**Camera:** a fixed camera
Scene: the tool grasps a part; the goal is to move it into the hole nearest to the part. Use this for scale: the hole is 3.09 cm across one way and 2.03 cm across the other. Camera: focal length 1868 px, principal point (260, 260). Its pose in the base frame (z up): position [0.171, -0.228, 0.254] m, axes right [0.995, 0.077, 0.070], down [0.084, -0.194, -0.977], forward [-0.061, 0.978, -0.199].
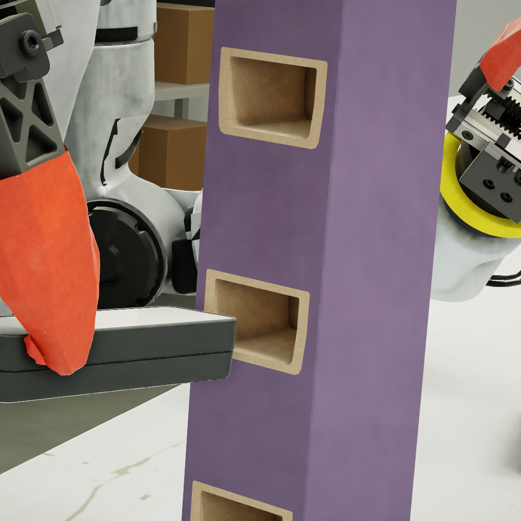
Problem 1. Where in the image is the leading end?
(204, 340)

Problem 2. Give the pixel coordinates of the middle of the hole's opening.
(254, 321)

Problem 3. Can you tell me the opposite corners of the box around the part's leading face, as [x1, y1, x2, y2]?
[169, 305, 240, 377]

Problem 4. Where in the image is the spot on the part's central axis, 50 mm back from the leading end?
(78, 351)

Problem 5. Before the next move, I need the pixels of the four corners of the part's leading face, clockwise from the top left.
(173, 305), (240, 317), (235, 377), (169, 363)

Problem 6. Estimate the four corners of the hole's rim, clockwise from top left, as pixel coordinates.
(215, 278), (299, 297), (294, 366), (210, 345)

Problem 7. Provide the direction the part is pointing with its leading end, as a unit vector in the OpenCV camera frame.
[0.63, -0.02, 0.78]

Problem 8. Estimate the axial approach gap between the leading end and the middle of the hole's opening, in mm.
23.7 mm

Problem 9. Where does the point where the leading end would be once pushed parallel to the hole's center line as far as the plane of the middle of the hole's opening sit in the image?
(256, 328)

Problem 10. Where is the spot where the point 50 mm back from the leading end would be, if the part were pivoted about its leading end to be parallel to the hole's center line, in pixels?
(81, 369)

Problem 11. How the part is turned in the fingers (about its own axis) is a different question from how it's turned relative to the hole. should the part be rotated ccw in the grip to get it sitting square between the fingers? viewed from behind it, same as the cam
yes

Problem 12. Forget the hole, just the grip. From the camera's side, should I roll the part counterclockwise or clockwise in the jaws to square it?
counterclockwise

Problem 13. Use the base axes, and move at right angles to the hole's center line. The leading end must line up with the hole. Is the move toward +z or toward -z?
+z

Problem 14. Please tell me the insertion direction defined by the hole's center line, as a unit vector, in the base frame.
[0.55, 0.83, 0.00]

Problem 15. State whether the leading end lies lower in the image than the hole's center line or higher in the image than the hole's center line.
lower

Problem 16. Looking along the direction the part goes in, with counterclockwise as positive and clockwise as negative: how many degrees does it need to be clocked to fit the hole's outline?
-3.6°

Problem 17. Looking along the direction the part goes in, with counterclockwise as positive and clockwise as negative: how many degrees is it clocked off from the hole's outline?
3.6°

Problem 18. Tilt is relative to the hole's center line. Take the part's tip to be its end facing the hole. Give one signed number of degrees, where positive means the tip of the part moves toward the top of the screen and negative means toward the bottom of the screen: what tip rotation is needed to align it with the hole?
5.3

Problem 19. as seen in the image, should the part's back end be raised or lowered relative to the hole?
it should be lowered.

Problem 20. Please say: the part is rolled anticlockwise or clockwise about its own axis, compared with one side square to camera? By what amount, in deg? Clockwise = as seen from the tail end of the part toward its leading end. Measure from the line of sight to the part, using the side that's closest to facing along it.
clockwise, 12.0 deg
